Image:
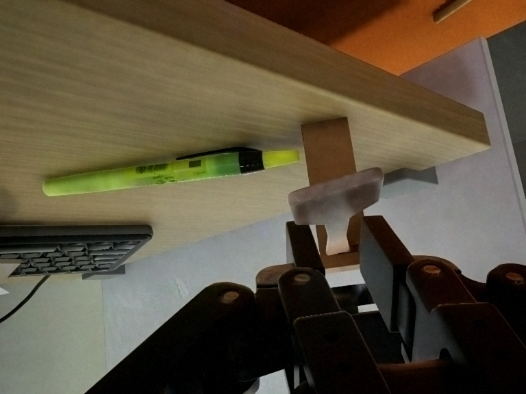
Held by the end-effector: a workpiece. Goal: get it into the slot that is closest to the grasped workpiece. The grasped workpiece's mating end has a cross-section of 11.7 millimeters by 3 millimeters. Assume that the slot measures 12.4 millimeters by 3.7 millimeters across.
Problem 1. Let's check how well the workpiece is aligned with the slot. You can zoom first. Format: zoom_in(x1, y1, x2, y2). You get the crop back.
zoom_in(280, 200, 380, 300)
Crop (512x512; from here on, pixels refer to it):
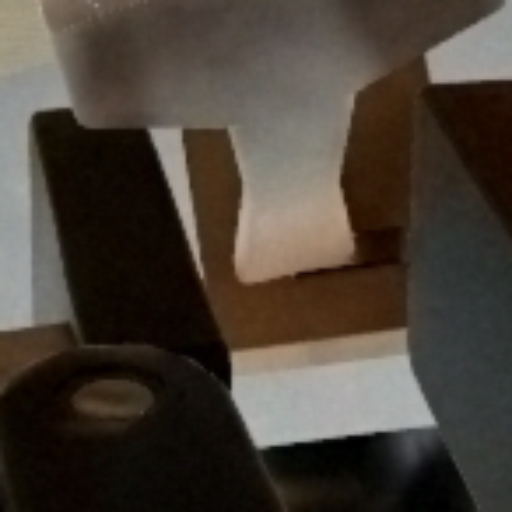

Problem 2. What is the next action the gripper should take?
Twist the workpiece 8° clockwise, as seen from its rear end. Move the workpiece 5.1 mm to the right and 0.7 mm toward the top of the picture. Then push it straight in.

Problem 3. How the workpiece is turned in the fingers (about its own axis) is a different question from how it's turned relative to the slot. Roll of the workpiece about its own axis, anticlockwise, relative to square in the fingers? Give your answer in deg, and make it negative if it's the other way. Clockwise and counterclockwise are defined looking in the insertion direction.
11
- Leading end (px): (294, 257)
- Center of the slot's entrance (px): (347, 251)
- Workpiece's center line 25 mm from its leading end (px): (292, 230)
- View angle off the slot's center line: 6°
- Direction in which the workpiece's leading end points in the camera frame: [0.15, 0.20, 0.97]
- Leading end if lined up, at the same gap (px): (346, 249)
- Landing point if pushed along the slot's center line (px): (294, 260)
